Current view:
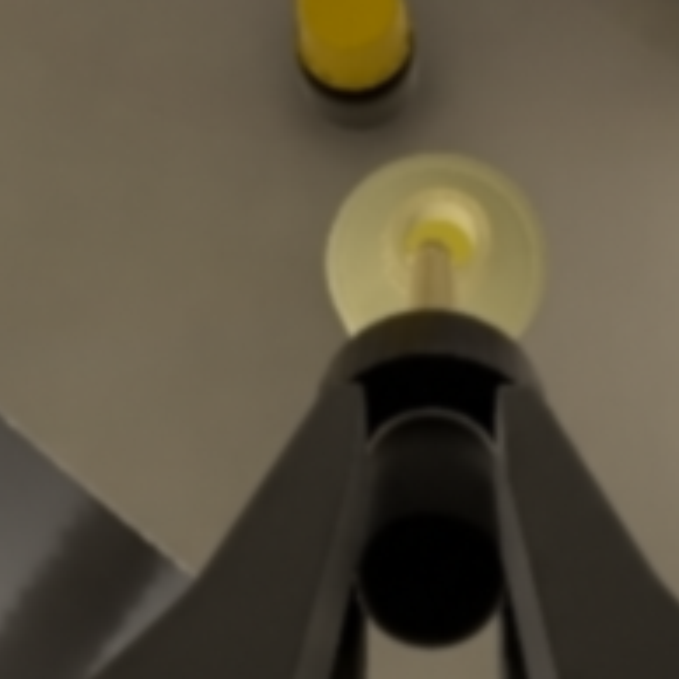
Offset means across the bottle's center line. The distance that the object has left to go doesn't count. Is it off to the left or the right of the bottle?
left
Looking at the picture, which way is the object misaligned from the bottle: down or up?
Down
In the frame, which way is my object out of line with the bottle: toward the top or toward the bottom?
bottom
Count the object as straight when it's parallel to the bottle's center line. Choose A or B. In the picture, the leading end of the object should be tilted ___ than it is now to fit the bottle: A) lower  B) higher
A
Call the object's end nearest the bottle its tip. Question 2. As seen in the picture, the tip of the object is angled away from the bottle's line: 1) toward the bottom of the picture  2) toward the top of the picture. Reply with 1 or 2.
2
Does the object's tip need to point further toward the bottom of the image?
Yes
